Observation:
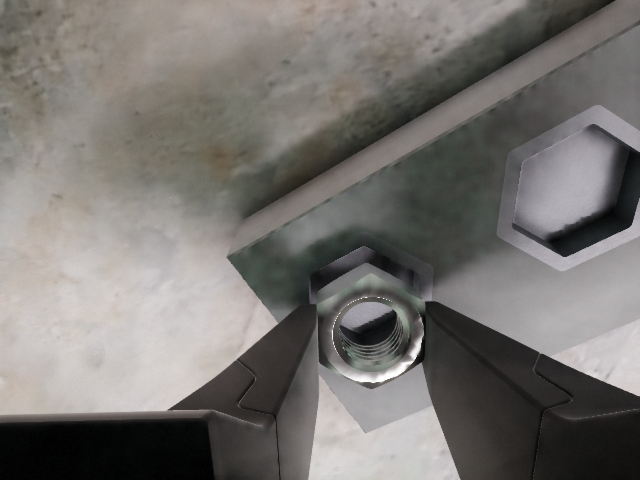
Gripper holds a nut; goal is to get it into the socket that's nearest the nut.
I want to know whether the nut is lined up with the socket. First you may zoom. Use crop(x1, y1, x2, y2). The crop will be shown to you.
crop(280, 220, 490, 430)
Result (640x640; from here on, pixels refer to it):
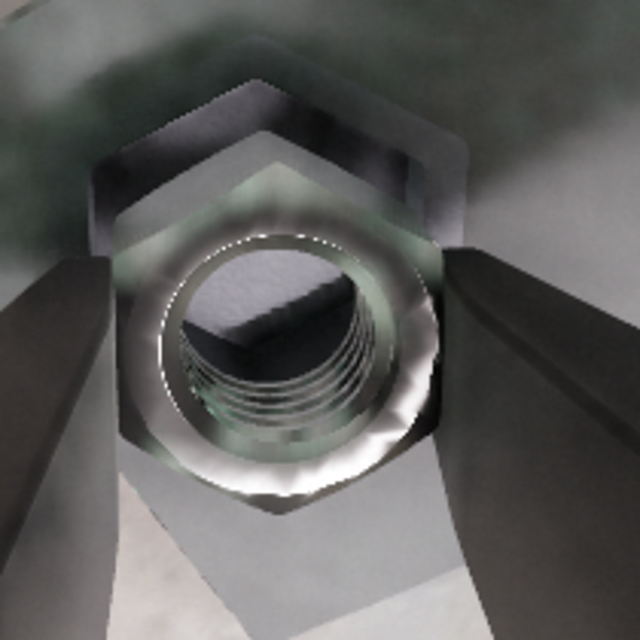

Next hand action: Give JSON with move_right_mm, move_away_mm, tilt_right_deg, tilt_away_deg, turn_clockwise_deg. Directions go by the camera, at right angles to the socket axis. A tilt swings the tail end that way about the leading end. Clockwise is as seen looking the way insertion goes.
{"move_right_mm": -0.3, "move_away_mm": -0.2, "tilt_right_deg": -3, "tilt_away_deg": 15, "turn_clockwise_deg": 0}
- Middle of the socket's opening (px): (255, 249)
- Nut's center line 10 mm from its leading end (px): (276, 337)
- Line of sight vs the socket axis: 33 degrees
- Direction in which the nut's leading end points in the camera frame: [0.00, -0.18, 0.98]
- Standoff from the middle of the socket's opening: 0.57 cm
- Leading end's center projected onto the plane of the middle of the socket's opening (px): (258, 251)
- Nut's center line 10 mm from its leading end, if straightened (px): (273, 369)
